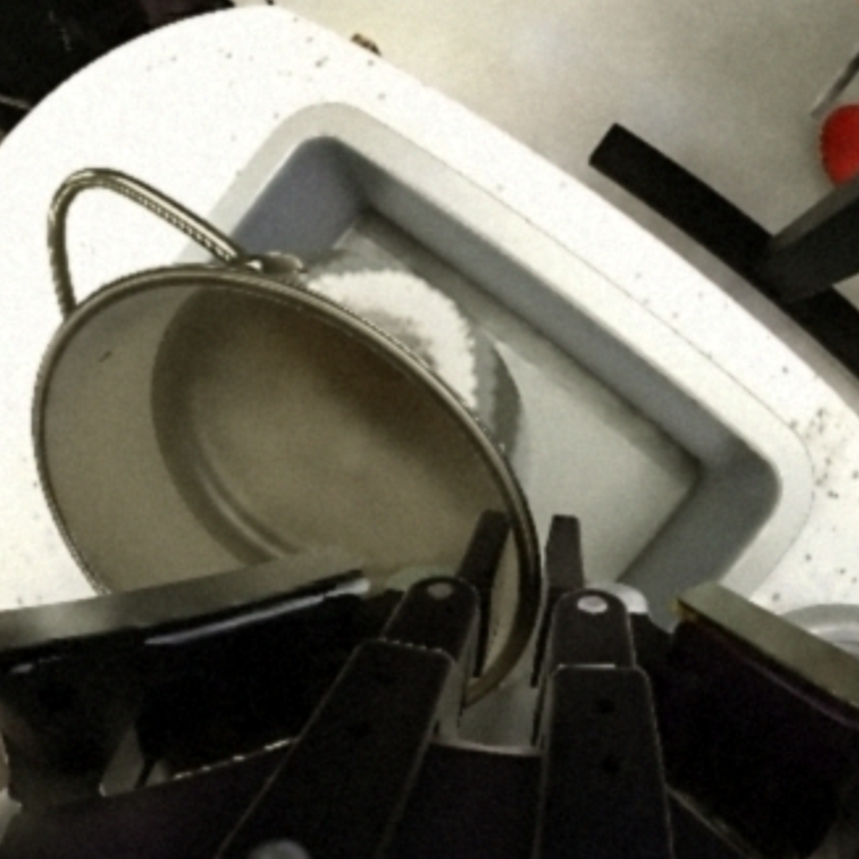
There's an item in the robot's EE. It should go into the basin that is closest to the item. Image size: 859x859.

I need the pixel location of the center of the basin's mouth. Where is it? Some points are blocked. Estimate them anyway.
(408, 467)

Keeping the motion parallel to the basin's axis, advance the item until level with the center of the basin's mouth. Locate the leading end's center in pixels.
(365, 428)

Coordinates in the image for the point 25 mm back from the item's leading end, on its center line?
(303, 474)

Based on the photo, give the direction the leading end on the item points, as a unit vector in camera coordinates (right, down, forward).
[0.32, -0.31, 0.90]

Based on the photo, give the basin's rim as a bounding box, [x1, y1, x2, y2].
[97, 120, 796, 796]

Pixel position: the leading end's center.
(337, 432)

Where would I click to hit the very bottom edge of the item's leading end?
(362, 565)

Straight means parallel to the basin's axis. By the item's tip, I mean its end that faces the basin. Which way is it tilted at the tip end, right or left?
right

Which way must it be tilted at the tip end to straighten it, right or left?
left

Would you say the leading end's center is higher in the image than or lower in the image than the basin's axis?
higher

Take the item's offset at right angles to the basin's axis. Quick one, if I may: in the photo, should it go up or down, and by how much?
Down, 13.5 mm

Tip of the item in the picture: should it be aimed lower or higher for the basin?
lower

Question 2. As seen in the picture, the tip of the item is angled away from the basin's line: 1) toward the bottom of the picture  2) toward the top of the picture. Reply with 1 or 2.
2

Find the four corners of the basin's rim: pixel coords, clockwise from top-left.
(313, 120), (796, 484), (496, 796), (97, 426)

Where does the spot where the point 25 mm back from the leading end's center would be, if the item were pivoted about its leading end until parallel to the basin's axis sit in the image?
(306, 437)
